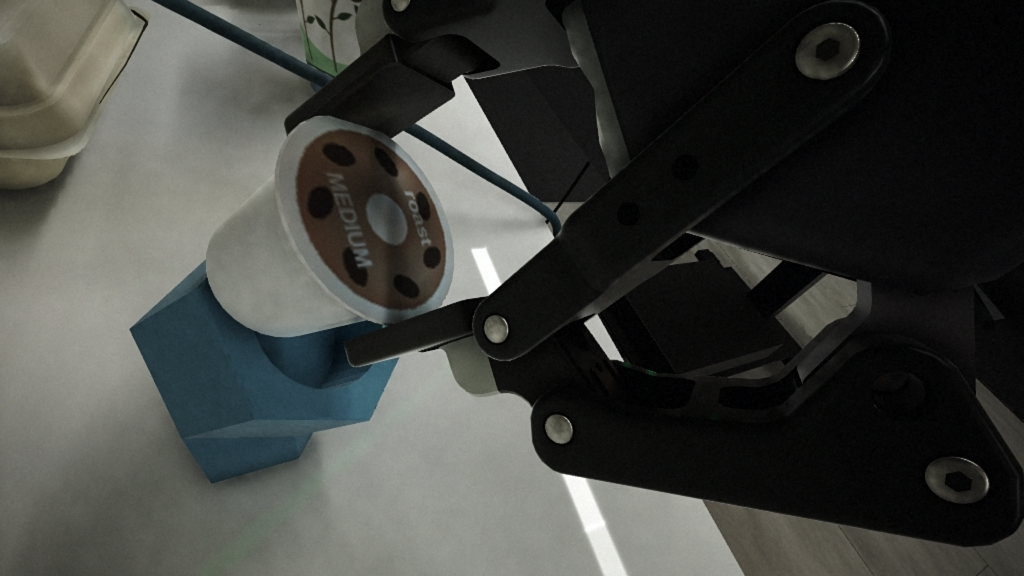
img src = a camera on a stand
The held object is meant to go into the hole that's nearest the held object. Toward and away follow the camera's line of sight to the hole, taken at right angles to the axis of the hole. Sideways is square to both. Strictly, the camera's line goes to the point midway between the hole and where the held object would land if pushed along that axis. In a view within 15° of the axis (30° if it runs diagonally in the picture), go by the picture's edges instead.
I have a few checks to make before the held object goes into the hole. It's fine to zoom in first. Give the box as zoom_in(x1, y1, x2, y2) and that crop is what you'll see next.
zoom_in(0, 30, 520, 550)
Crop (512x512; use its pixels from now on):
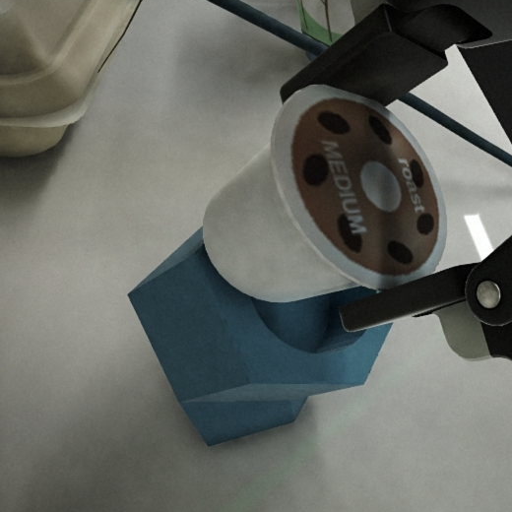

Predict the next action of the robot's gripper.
Shift the held object 17.4 mm toward the bottom of the picture and 9.5 mm to the far side. Then push it straight in.

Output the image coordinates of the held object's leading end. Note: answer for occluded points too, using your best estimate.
[271, 240]

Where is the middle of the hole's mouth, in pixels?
[320, 282]

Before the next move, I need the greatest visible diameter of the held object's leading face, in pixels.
137 px

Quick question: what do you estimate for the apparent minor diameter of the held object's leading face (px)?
112 px

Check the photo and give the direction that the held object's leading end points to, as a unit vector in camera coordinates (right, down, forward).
[-0.83, 0.28, 0.47]

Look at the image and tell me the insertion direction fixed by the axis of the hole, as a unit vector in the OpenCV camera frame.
[-0.83, 0.29, 0.49]

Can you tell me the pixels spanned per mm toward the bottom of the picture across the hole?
3.2

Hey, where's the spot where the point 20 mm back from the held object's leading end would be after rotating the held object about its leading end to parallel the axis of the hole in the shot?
[313, 218]

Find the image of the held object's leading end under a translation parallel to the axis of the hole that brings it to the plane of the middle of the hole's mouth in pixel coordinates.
[266, 243]
